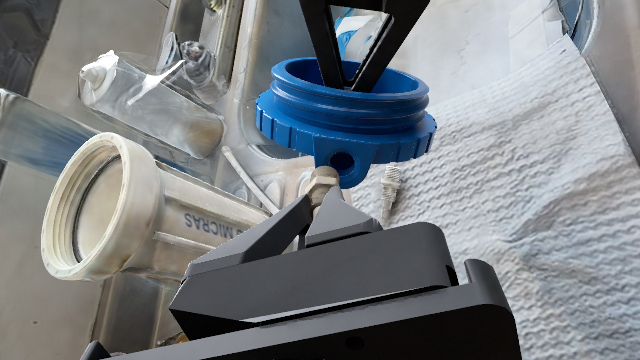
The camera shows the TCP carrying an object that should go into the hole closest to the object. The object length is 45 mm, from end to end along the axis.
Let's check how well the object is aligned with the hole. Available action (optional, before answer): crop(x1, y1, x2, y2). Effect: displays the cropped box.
crop(280, 110, 400, 230)
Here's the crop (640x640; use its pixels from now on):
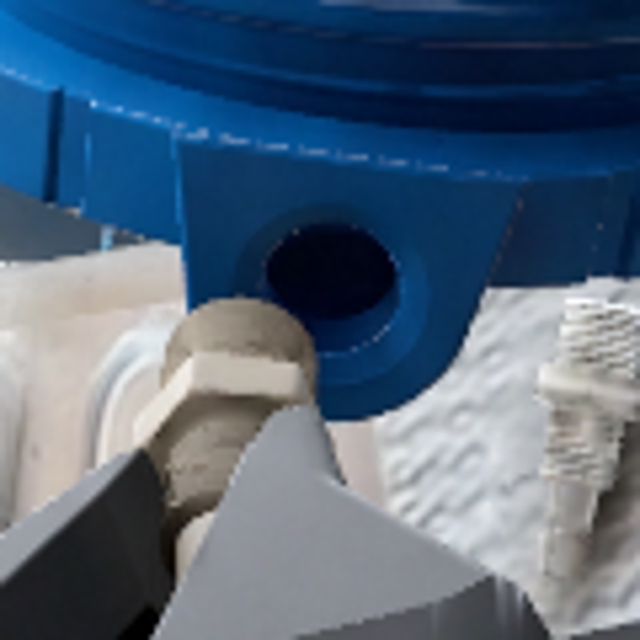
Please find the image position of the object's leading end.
[240, 360]
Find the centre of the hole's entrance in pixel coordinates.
[329, 296]
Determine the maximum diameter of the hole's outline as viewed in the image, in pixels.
180 px
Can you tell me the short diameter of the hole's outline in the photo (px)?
163 px
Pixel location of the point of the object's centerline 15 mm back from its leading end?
[234, 452]
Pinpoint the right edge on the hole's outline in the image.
[419, 304]
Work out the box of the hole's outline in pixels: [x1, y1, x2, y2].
[240, 213, 419, 377]
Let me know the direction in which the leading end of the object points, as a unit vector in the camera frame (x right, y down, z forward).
[0.04, -0.51, 0.86]
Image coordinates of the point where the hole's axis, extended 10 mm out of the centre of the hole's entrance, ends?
[327, 340]
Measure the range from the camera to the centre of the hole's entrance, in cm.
23.6 cm
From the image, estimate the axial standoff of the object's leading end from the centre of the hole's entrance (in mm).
22 mm
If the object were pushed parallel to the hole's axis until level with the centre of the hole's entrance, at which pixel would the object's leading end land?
[252, 260]
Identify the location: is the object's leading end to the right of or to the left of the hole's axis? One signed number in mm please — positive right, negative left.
-8
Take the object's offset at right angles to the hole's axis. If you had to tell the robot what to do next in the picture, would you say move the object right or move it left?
I'd say move it right.
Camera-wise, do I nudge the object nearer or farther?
farther
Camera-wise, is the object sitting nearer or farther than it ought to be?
nearer
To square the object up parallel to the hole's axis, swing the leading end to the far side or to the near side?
Far side
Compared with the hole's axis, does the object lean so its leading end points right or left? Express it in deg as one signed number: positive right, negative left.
-1
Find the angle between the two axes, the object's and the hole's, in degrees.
5 deg
